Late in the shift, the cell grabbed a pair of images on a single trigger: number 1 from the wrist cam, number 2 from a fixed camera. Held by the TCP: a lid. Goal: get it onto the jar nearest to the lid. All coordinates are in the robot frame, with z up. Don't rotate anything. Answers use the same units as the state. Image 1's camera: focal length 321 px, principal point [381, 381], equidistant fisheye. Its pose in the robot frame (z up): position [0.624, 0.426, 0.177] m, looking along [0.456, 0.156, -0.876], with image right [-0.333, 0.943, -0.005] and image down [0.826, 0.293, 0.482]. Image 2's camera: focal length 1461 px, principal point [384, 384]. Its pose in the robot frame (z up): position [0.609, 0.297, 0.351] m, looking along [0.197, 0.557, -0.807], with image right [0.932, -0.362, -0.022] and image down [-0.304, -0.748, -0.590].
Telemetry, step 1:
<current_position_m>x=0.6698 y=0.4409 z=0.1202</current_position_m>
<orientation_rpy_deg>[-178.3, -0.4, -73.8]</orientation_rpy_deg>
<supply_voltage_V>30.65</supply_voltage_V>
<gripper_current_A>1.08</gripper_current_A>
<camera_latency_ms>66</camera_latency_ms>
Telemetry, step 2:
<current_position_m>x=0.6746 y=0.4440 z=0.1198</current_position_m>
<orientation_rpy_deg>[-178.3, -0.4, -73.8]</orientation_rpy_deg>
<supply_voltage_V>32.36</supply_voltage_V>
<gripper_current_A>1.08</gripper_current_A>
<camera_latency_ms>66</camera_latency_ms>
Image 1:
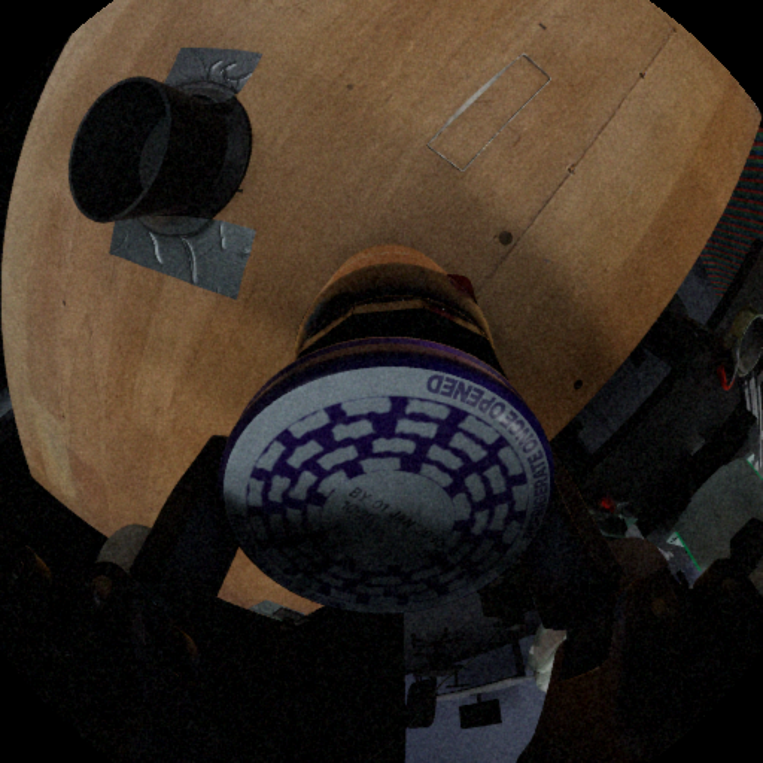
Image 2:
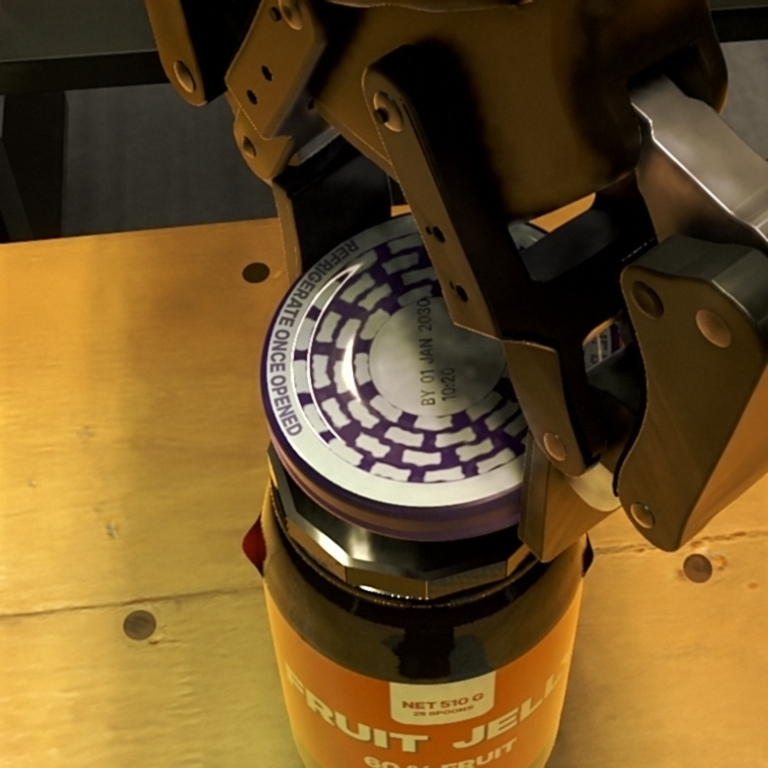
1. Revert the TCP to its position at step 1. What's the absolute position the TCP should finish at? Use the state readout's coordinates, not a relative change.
x=0.6698 y=0.4409 z=0.1202

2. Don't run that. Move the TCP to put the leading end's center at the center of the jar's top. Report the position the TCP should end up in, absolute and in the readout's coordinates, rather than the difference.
x=0.6710 y=0.4462 z=0.0959

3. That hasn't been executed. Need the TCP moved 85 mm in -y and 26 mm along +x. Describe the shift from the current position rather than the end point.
x=0.0260 y=-0.0850 z=0.0000
